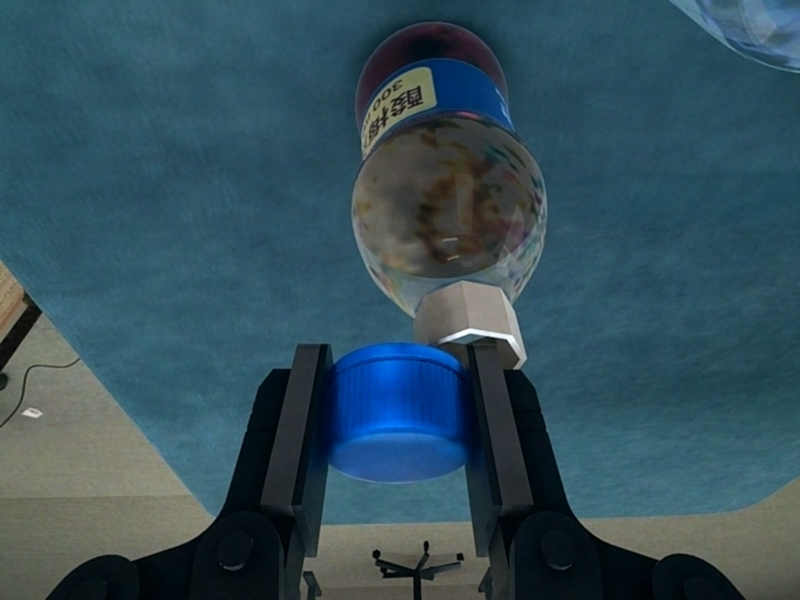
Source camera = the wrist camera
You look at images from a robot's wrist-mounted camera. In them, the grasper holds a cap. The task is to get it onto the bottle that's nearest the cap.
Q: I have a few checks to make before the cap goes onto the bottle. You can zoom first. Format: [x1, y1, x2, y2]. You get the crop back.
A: [190, 130, 660, 600]
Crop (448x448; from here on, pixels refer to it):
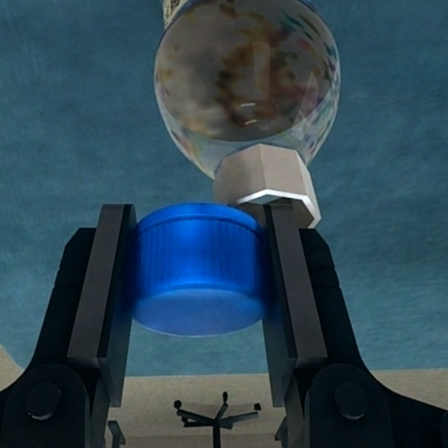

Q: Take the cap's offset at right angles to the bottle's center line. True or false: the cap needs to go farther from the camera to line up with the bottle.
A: True

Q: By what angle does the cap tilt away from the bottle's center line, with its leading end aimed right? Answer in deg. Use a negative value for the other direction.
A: +1

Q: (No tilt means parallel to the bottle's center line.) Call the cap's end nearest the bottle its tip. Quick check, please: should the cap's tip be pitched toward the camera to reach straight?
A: No

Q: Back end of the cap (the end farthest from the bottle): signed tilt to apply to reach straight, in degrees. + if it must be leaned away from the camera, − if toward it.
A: -4°

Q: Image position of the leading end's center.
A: (197, 239)

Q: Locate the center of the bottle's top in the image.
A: (267, 223)

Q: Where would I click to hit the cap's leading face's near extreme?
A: (189, 202)

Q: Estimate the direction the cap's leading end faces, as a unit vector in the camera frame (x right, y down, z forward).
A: [-0.01, -0.77, 0.64]

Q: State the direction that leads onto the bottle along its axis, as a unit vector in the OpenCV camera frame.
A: [-0.02, -0.72, 0.69]

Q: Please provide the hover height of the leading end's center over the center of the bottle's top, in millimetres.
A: 4.2 mm

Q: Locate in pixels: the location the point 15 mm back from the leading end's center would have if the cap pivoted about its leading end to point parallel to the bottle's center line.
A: (198, 299)

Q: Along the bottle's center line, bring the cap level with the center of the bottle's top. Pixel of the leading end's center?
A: (197, 224)

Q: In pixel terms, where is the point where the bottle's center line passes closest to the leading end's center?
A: (269, 237)
